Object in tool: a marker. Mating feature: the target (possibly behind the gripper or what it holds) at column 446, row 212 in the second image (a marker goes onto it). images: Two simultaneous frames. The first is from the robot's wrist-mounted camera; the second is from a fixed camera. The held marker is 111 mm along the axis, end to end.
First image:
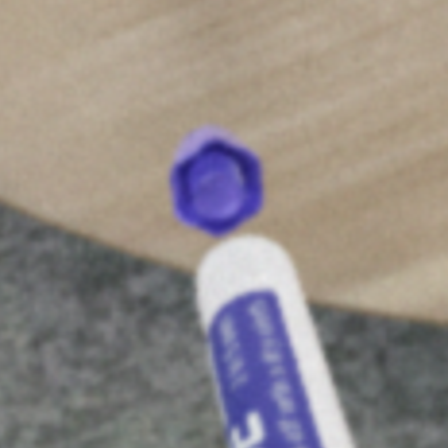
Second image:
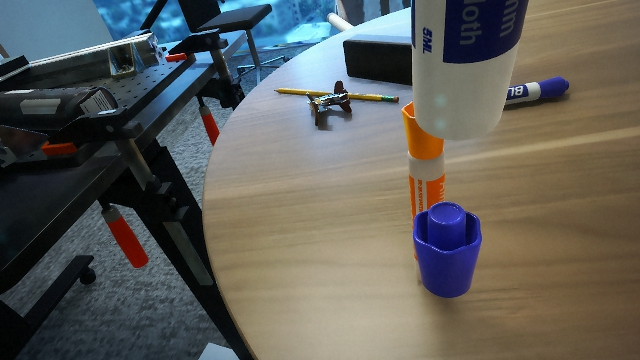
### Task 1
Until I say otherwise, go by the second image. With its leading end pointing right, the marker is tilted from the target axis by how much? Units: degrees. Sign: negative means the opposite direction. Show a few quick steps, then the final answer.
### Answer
Leading end at [456, 111]
20 mm back along its center line: [465, 19]
If it were straight, that would be at [459, 9]
The difference has a component of 6.2 px right
At about 6.34 px/mm, that's 6.2 / 6.34 = 1.0 mm
Its back end leans asin(1.0 / 20) = 3° that way, so its leading end points left
Answer: -3

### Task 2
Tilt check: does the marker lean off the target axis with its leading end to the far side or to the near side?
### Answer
far side

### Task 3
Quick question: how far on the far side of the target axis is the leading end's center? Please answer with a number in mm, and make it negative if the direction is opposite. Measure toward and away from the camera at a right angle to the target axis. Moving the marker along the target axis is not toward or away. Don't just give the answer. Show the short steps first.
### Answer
The second image: leading end at [456, 111], target at [446, 212]
The first image: leading end at [244, 278], target at [219, 196]
Let g be the gap along the axis, d the offset away from the second image's camera, and s the offset to the right in the second image
s ≈ 1.8 mm
In the second image it looks 20.9 mm out along the axis: 0.73 g + 0.68 d - 0.01 s = 20.9
In the first image it looks 14.8 mm out along the axis: 0.27 g - 0.94 d + 0.19 s = 14.8
Solving: g = 33.9 mm, d = -5.6 mm
Answer: -5.6
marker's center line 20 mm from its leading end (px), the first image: [261, 343]
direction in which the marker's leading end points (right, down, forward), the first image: [-0.03, -0.65, 0.76]
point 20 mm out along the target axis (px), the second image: [447, 152]
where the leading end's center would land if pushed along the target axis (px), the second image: [453, 227]
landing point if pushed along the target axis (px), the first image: [229, 224]
